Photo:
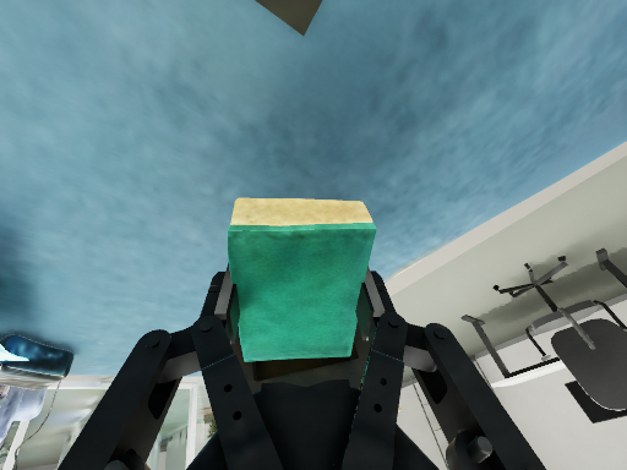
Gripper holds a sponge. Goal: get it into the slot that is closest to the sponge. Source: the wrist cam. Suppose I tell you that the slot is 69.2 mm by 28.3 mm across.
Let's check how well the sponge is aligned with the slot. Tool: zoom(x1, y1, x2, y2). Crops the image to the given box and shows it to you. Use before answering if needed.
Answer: zoom(150, 110, 440, 400)
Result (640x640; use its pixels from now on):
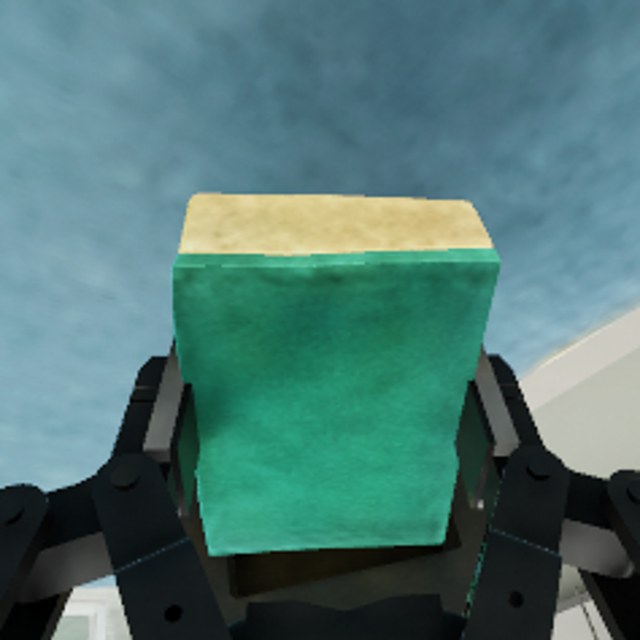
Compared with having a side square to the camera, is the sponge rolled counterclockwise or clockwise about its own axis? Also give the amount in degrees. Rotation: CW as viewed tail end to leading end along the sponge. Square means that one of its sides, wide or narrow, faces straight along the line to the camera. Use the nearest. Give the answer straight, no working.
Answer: Counterclockwise, 4 degrees
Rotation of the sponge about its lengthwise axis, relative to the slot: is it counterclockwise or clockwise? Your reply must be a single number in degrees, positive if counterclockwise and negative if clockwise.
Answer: -9
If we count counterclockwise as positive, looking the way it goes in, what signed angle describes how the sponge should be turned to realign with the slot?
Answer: 9°
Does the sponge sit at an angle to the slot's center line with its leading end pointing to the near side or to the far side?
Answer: Near side
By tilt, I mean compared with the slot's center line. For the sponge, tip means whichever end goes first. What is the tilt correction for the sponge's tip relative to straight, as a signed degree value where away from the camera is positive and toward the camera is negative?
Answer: +15°
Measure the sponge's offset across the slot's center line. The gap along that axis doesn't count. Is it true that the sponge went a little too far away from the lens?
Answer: Yes
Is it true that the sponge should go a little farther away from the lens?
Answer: No
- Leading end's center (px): x=325, y=512
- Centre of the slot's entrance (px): x=340, y=524
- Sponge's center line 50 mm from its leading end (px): x=328, y=395
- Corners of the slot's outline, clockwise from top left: x=221, y=501, x=435, y=459, x=462, y=547, x=229, y=600
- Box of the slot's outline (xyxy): [221, 459, 462, 600]
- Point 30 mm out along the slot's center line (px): x=343, y=486
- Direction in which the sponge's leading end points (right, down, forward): [-0.05, 0.82, 0.57]
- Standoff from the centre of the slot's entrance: 3.1 mm
